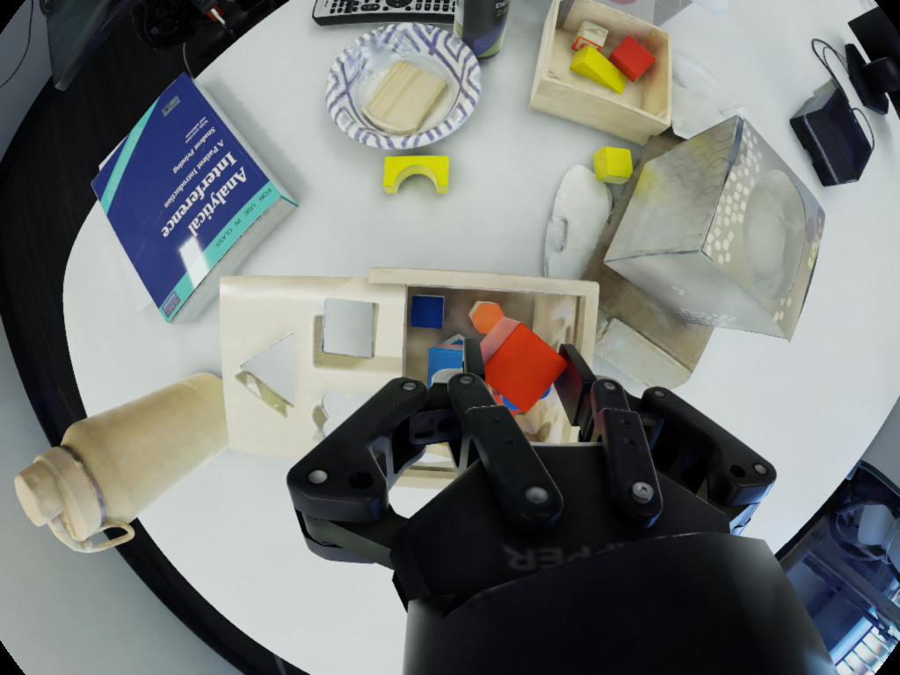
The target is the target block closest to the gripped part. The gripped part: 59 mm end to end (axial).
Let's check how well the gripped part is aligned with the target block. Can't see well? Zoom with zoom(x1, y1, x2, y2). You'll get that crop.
zoom(450, 290, 580, 420)
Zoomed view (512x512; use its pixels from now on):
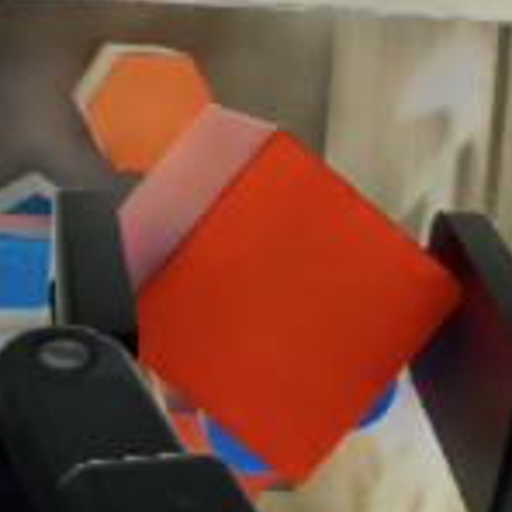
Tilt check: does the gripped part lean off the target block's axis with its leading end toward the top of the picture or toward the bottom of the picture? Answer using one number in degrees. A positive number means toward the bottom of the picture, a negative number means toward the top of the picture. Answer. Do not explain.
+2
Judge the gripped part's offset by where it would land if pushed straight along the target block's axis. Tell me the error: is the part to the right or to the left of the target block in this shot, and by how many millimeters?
To the right, 1 millimeter
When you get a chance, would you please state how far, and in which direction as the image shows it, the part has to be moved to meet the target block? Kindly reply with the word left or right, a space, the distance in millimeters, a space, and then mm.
left 1 mm
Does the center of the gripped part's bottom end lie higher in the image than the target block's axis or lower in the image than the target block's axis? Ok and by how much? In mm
lower, 11 mm
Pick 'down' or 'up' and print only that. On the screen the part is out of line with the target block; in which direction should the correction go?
up
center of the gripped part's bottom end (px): (220, 237)
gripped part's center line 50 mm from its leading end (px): (284, 297)
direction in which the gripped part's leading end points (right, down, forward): [0.00, -0.10, 0.99]
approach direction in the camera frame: [0.00, -0.13, 0.99]
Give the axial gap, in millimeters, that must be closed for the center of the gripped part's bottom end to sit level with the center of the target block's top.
Unclear when looking along the axis: about 67 to 98 mm. A side view would help.
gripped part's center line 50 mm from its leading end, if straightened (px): (285, 309)
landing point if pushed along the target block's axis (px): (159, 170)
